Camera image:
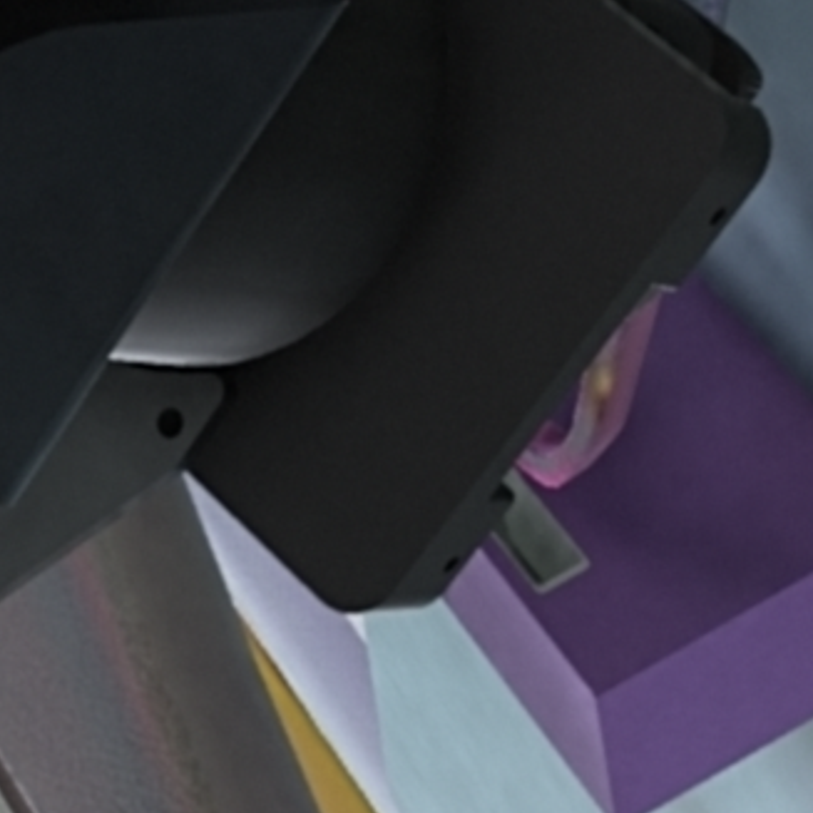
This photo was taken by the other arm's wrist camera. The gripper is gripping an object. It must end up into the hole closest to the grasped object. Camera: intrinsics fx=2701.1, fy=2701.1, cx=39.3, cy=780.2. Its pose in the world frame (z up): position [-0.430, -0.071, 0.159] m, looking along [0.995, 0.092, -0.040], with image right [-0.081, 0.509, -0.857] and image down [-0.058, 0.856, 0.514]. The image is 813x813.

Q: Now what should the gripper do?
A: Tilt the object's back end 16° left and 5° towards the camera, pivoting on its leading end. Roll it 13° clockwise, as seen from its back end. Move the object 0.4 cm left and 0.4 cm towards the camera. Then push it straight in.
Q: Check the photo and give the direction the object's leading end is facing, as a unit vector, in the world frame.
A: [0.76, 0.58, 0.29]
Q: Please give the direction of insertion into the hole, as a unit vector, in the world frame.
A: [0.78, 0.63, 0.00]
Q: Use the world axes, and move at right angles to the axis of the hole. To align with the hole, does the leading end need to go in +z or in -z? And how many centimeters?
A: 0.5 cm +z
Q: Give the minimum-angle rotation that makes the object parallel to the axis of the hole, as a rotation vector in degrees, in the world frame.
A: [-10, 13, 2]
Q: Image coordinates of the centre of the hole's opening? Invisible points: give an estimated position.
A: (513, 514)
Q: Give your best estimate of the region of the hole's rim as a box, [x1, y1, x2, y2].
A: [444, 443, 584, 587]
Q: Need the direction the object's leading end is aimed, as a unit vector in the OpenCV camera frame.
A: [-0.01, 0.60, 0.80]
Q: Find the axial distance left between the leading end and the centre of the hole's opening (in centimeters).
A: 1.0
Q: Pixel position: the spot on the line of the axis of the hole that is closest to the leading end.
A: (506, 477)
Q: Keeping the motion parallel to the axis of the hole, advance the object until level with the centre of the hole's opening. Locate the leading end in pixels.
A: (537, 490)
